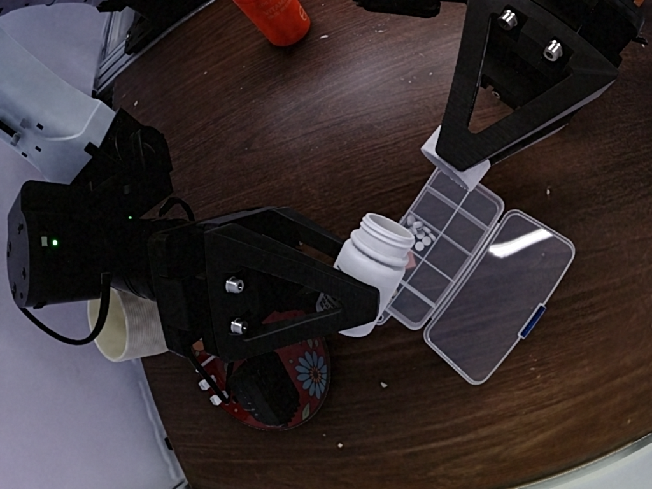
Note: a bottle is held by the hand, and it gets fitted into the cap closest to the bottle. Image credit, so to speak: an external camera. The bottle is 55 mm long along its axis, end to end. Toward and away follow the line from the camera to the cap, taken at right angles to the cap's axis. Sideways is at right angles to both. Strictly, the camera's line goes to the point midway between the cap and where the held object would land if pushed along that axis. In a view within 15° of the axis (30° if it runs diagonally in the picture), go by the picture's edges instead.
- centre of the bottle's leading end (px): (390, 225)
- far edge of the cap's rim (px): (443, 172)
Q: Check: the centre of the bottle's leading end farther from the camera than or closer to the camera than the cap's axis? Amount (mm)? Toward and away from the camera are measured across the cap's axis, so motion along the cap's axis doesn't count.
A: Hard to tell from this view: somewhere between 8.0 mm closer and 9.0 mm farther. I'd look again from closer, or from another side.
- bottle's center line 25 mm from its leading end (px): (368, 270)
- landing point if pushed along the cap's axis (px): (440, 165)
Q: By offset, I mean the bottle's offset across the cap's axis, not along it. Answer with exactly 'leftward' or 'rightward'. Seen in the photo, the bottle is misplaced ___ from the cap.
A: leftward
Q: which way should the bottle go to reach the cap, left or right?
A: right
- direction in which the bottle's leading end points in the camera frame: [0.38, -0.86, -0.35]
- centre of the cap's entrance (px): (445, 170)
